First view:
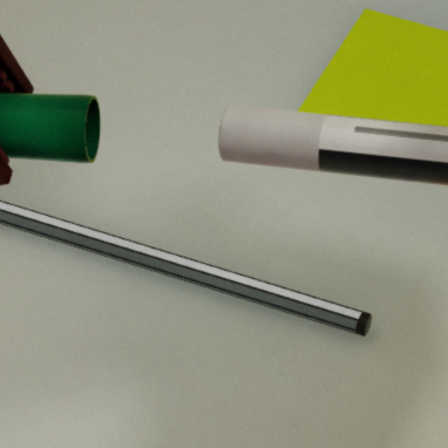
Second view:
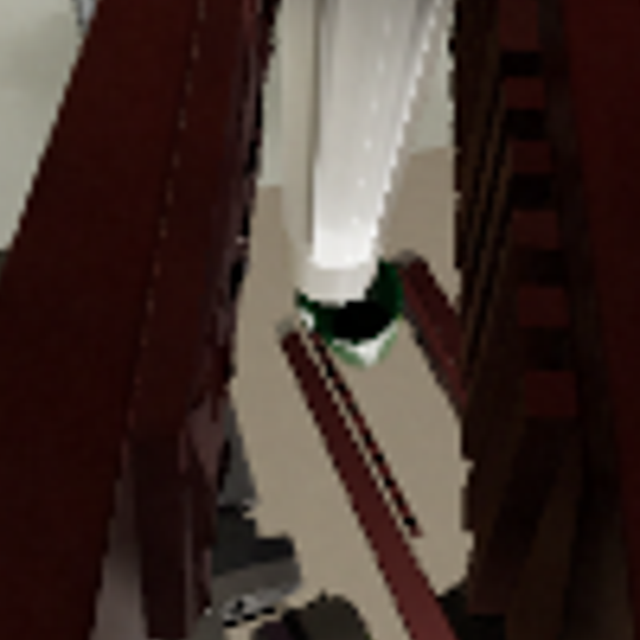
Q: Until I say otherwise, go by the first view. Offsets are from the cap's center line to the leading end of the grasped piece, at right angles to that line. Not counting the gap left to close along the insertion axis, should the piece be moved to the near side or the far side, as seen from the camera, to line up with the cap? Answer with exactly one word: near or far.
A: near
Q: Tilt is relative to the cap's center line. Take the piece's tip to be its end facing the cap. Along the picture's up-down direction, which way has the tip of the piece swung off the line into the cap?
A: Upward
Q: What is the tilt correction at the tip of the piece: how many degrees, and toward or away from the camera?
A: 4° toward the camera
